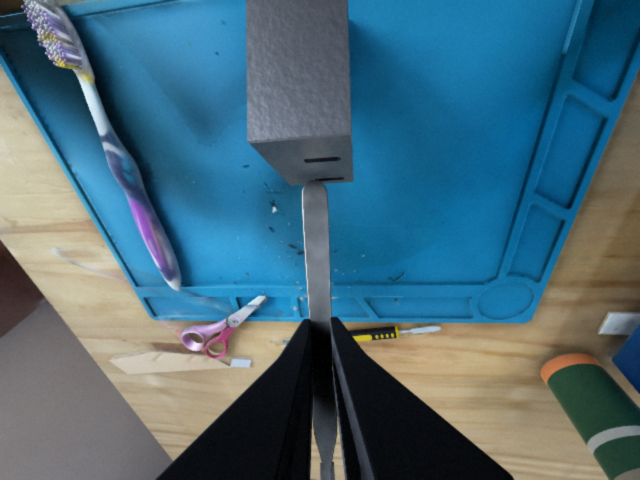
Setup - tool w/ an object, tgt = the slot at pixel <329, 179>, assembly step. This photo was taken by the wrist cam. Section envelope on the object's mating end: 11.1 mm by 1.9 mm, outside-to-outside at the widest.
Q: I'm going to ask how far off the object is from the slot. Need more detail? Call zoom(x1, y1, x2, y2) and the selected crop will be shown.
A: zoom(270, 130, 420, 280)
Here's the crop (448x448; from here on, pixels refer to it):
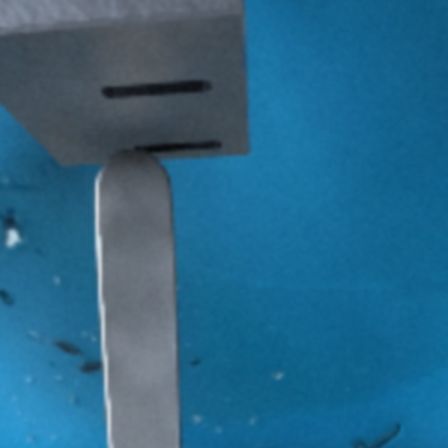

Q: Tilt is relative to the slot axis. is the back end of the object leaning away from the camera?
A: no

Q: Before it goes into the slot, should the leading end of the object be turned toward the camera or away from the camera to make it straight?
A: toward

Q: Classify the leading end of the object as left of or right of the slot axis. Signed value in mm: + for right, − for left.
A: -6.8

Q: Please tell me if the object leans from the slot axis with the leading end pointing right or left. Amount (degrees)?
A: left, 1.4 degrees

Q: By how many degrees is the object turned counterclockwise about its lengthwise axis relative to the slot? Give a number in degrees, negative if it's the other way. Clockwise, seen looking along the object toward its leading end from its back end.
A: -8.6

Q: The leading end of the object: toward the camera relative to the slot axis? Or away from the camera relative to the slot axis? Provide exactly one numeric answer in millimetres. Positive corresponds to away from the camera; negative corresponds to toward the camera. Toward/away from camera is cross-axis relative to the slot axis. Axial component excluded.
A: -6.9

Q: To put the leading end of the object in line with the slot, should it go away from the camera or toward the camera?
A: away
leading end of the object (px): (131, 150)
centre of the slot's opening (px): (177, 147)
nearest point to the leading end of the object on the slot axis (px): (178, 161)
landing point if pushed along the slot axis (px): (130, 134)
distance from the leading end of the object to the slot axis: 9.7 mm
